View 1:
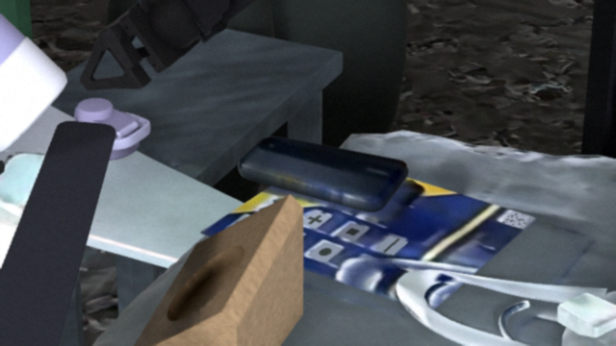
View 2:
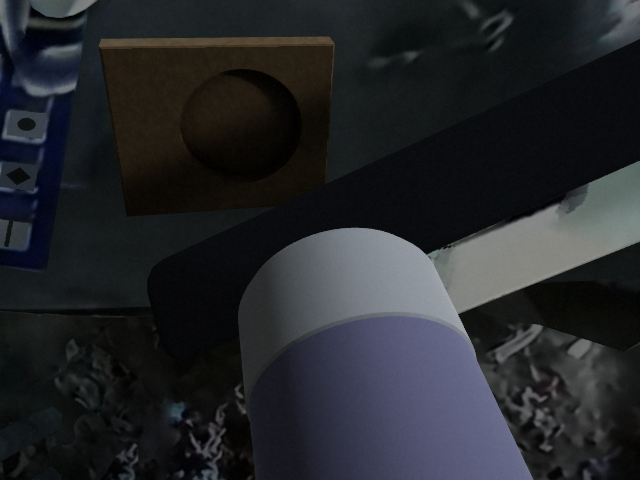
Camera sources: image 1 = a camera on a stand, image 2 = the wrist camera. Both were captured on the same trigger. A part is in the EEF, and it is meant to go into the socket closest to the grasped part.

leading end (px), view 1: (34, 117)
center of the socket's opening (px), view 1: (205, 283)
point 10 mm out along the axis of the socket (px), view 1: (195, 272)
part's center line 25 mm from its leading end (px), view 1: (5, 90)
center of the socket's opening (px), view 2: (242, 129)
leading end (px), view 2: (337, 297)
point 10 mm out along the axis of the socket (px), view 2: (243, 136)
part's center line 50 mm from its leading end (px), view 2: (372, 425)
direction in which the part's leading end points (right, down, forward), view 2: [-0.18, -0.65, 0.74]
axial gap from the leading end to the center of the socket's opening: 164.9 mm
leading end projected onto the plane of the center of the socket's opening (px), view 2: (269, 112)
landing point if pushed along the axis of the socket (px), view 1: (205, 293)
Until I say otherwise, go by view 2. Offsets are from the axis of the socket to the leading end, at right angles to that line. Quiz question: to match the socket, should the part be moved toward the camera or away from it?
Away from it
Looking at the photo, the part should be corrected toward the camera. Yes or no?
No
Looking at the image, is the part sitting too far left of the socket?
No
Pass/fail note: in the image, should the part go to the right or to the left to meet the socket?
To the left
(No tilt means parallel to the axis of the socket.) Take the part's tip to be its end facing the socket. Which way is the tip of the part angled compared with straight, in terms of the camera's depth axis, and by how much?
Toward the camera, 5.2°
